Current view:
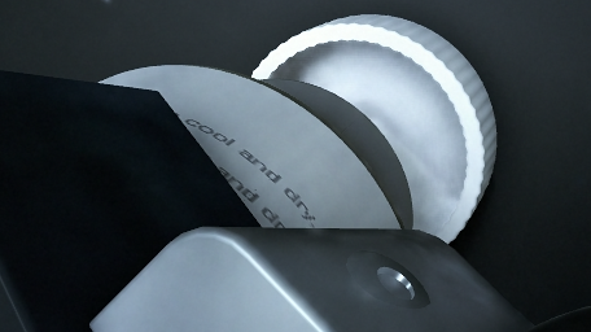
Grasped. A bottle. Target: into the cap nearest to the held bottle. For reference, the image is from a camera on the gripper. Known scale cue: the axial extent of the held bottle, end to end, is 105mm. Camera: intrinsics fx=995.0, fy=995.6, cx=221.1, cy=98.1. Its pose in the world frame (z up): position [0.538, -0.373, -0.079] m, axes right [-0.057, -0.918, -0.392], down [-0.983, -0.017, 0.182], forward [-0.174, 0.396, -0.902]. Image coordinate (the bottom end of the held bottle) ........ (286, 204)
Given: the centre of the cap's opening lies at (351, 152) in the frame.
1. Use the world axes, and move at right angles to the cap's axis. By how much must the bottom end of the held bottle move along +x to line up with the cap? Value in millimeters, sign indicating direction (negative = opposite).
2
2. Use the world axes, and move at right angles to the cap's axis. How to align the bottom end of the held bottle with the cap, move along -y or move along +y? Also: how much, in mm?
3 mm -y
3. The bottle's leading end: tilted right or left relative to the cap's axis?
Right
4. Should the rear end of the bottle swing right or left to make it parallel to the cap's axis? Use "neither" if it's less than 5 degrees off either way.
neither
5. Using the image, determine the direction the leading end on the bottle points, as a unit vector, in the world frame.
[0.06, -0.04, -1.00]
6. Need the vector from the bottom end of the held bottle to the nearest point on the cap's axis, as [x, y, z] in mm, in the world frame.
[2.2, -3.2, 0.0]
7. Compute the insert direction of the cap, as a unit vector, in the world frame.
[0.00, 0.00, -1.00]
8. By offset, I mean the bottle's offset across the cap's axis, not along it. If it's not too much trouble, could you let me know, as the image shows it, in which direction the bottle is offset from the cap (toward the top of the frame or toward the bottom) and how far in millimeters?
Toward the bottom of the frame, 2 mm
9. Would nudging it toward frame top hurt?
No
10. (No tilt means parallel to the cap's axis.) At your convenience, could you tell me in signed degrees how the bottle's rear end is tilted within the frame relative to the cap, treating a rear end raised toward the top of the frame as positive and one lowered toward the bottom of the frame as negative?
-4°
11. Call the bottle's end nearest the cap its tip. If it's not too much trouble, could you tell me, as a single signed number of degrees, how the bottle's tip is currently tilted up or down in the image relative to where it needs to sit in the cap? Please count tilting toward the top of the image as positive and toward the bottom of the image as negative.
+4°
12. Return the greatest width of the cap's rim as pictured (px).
231
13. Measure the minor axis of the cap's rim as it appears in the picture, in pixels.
213
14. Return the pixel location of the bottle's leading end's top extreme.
(284, 78)
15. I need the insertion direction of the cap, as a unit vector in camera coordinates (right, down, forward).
[0.39, -0.18, 0.90]
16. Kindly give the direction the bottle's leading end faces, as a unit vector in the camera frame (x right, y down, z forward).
[0.42, -0.24, 0.87]
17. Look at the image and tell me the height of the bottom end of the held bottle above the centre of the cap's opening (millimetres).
21
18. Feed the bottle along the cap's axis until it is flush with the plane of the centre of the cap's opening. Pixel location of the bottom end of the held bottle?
(331, 166)
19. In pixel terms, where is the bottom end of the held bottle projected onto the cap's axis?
(307, 189)
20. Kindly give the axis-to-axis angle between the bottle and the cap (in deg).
4
